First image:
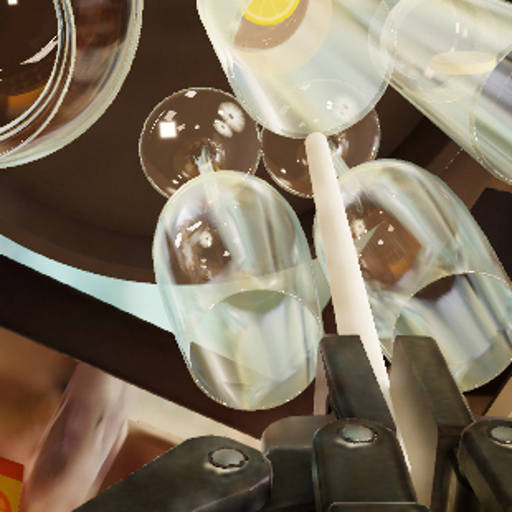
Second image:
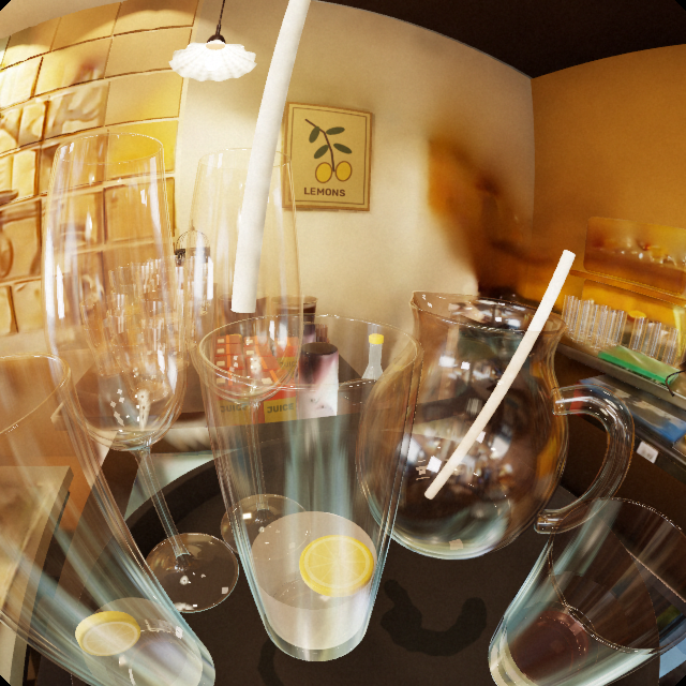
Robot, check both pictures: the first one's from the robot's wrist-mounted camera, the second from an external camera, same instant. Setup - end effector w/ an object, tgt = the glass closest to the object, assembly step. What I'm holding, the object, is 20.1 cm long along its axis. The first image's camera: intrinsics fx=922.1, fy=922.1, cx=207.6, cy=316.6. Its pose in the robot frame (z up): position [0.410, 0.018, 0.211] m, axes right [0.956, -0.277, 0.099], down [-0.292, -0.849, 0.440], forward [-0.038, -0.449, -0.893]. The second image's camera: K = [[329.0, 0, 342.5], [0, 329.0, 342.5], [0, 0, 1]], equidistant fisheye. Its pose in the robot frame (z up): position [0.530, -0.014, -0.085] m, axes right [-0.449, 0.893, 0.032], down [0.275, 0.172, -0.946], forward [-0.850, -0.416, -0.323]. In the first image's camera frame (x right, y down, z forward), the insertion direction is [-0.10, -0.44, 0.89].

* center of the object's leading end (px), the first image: (315,143)
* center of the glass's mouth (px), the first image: (312,54)
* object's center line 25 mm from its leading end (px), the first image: (320,163)
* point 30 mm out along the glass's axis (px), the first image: (330,72)
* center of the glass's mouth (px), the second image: (310,339)
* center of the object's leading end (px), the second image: (243,310)
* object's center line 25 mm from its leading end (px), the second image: (250,234)
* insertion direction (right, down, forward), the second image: [-0.03, 0.95, 0.32]
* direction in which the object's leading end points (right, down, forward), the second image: [-0.13, 0.97, 0.22]
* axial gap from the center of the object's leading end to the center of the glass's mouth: 2.9 mm
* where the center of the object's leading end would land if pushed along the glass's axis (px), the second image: (243,319)
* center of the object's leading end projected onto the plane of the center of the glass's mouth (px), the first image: (314,140)

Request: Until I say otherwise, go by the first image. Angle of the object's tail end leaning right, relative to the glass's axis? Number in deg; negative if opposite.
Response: -8

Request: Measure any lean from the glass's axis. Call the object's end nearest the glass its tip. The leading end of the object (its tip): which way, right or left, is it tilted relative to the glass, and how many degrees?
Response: Right, 8°

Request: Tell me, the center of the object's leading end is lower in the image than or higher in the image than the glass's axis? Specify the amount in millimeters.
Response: 30.7 mm lower

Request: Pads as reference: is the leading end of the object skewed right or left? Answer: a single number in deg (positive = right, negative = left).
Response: 3

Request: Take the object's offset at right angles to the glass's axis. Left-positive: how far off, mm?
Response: -2.4 mm

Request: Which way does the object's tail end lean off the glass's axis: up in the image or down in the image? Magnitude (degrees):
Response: 0°

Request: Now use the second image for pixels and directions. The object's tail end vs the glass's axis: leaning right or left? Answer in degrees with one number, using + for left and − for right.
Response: -7

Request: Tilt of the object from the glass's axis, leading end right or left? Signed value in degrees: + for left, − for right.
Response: 7
